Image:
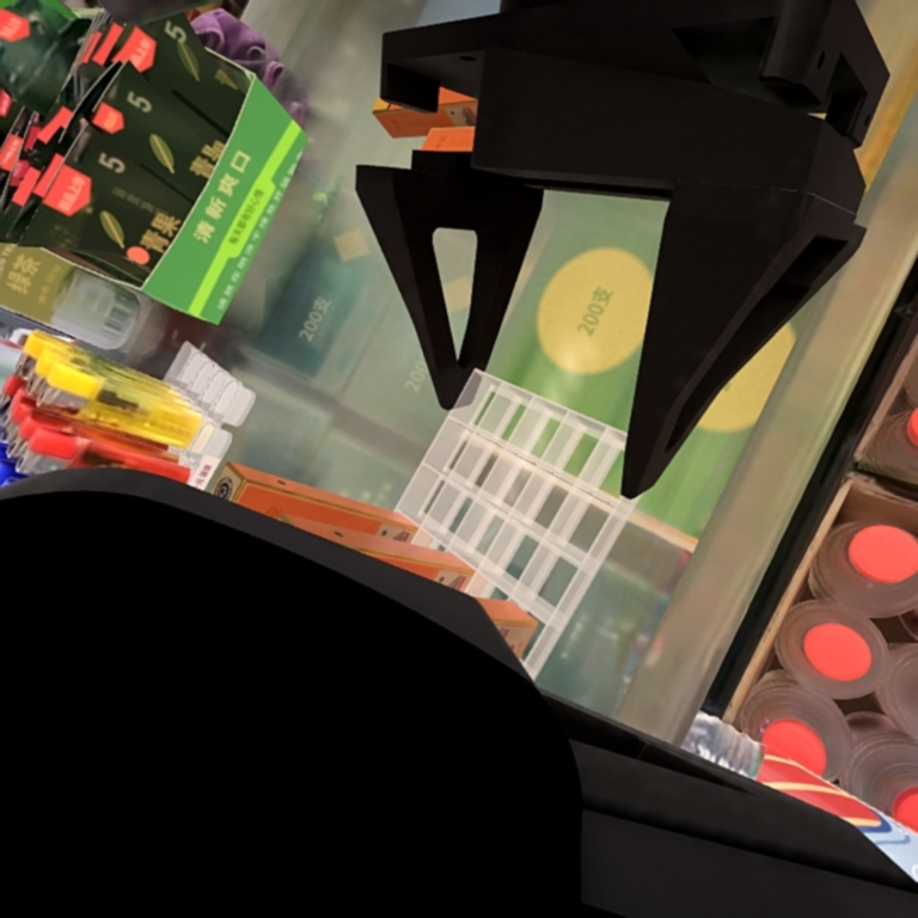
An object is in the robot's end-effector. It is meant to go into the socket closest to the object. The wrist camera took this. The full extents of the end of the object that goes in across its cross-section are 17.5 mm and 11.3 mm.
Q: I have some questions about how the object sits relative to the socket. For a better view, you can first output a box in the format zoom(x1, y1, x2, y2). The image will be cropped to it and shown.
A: zoom(450, 580, 580, 710)
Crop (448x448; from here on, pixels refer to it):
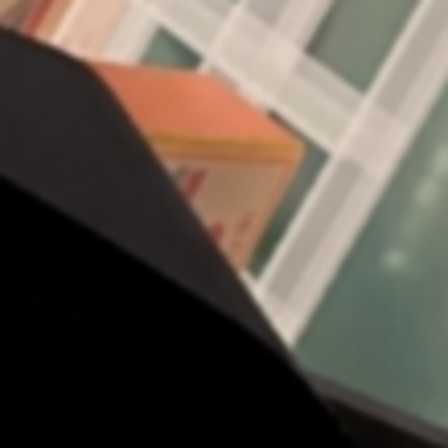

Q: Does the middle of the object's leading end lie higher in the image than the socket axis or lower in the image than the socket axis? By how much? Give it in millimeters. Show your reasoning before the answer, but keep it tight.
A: Leading end at (212, 198), socket at (214, 201)
Gap along the axis ≈ 1.0 mm
Pushed straight in, it lands at (218, 198)
Its miss has a component of 3.2 px toward the top of the picture
Scale that way ≈ 12.58 px/mm
Offset = 3.2 / 12.58 = 0.3 mm
Answer: 0.3 mm higher

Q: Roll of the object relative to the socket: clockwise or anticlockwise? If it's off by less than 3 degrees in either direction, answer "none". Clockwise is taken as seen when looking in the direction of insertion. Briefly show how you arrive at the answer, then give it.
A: Across its leading end, its midline runs from (165, 289) to (260, 107)
Matched to the socket, that would run from (163, 287) to (262, 108)
So it's rolled about 2° anticlockwise
Answer: none

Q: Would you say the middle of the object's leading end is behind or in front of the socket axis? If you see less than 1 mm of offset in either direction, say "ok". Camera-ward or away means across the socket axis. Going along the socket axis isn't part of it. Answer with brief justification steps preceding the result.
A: Leading end at (212, 198), socket at (214, 201)
Gap along the axis ≈ 1.0 mm
Pushed straight in, it lands at (218, 198)
Its miss has a component of 3.5 px toward the viewer
Scale that way ≈ 10.69 px/mm
Offset = 3.5 / 10.69 = 0.3 mm
Answer: ok
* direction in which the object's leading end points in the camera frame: [0.61, 0.27, 0.74]
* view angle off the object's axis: 32 degrees
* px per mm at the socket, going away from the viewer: 10.7
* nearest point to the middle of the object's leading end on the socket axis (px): (209, 201)
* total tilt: 6 degrees
